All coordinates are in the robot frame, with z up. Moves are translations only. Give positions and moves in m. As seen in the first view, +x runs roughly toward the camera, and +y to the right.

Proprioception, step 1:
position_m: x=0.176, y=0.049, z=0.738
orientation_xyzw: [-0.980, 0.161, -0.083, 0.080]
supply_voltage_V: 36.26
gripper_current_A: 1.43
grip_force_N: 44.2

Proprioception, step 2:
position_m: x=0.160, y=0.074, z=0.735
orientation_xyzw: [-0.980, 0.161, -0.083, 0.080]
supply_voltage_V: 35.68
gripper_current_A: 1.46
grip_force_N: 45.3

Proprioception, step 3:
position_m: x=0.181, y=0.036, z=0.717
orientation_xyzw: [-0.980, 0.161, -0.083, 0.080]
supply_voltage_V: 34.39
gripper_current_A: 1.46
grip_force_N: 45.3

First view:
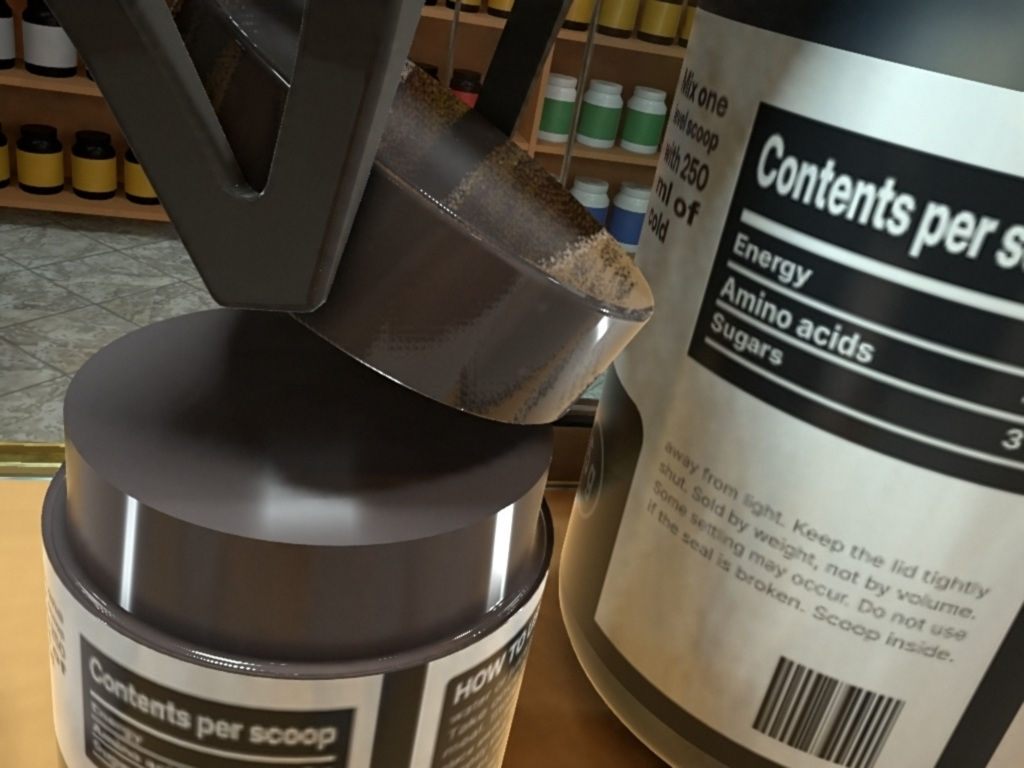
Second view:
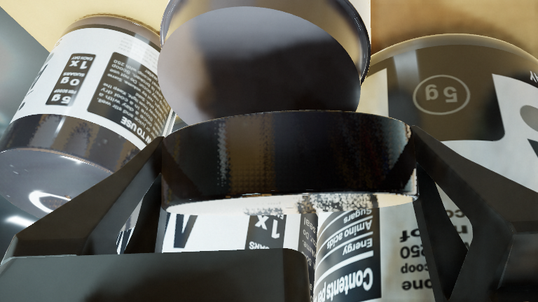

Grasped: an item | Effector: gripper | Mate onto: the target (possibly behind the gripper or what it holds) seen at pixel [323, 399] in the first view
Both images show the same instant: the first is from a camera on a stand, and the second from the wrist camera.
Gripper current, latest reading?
1.46 A
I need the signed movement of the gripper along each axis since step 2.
x=0.021, y=-0.038, z=-0.018
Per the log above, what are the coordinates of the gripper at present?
x=0.181, y=0.036, z=0.717
